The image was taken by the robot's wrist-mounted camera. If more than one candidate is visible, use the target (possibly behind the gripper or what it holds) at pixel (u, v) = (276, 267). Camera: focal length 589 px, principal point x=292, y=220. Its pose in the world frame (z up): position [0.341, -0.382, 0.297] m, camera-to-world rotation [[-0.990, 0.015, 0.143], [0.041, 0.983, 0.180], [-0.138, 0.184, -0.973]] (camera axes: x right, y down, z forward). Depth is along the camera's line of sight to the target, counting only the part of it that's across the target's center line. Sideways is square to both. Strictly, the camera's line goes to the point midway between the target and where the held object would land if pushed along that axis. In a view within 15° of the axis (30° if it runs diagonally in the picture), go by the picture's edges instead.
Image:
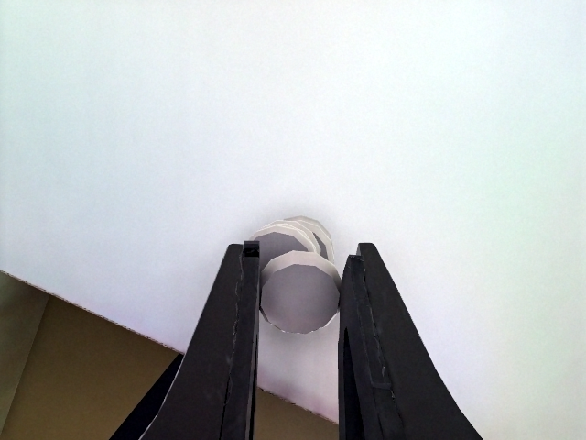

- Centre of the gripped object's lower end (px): x=299, y=287
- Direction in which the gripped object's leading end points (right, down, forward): [-0.02, -0.36, 0.93]
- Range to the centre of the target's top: 11.9 cm
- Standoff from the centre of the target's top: 8.0 mm
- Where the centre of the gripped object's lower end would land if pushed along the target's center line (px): x=304, y=275
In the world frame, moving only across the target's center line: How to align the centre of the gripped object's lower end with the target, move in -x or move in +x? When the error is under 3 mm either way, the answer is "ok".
+x
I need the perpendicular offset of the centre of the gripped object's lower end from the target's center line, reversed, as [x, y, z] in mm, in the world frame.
[5.5, -1.8, 0.0]
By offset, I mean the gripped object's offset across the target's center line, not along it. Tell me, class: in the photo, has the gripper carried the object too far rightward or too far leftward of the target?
It has carried it too far rightward.
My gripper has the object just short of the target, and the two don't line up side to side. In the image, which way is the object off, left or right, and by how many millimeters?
Right, 5.7 mm
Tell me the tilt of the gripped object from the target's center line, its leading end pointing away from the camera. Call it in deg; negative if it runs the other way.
-5.7
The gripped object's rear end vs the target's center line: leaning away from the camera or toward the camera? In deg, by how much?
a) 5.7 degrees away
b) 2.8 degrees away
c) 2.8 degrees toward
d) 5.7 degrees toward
a
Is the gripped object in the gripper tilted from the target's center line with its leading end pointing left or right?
Left
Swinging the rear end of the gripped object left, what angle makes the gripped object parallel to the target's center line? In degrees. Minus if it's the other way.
12.8
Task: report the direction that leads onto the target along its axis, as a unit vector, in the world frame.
[0.00, 0.00, -1.00]
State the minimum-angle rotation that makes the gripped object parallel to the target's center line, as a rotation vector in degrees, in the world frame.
[11, 8, 0]
